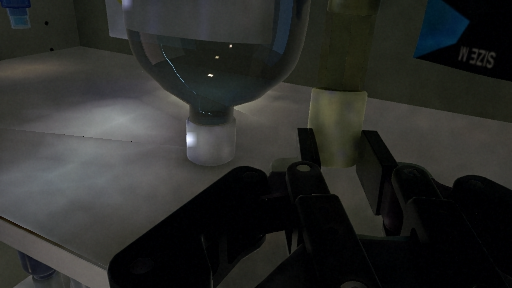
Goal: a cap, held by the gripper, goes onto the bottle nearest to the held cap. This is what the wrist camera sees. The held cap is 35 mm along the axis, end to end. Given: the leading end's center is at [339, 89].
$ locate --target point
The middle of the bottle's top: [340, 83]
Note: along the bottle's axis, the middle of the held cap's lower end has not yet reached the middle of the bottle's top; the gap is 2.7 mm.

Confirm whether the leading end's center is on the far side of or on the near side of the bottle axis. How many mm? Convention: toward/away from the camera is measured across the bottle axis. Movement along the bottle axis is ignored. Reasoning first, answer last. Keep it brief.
Leading end at [339, 89], bottle at [340, 83]
Gap along the axis ≈ 2.7 mm
Pushed straight on, it lands at [340, 83]
Its miss has a component of 0.2 px to the far side
Scale that way ≈ 0.58 px/mm
Offset = 0.2 / 0.58 = 0.3 mm
So: 0.3 mm to the far side

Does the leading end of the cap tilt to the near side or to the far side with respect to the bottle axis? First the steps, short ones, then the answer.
Leading end at [339, 89]
30 mm back along its center line: [332, 152]
If it were straight, that would be at [330, 148]
The difference has a component of 5.1 px to the near side
At about 0.88 px/mm, that's 5.1 / 0.88 = 5.8 mm
Its rear end leans asin(5.8 / 30) = 11° that way, so its leading end points to the far side
So: far side

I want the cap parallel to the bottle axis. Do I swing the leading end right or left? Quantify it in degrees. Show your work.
Leading end at [339, 89]
30 mm back along its center line: [332, 152]
If it were straight, that would be at [330, 148]
The difference has a component of 2.7 px right
At about 2.1 px/mm, that's 2.7 / 2.1 = 1.3 mm
Its rear end leans asin(1.3 / 30) = 2° that way, so its leading end points left
So: 2 degrees right
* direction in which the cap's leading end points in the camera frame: [0.05, -0.97, -0.24]
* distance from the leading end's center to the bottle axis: 0.3 mm
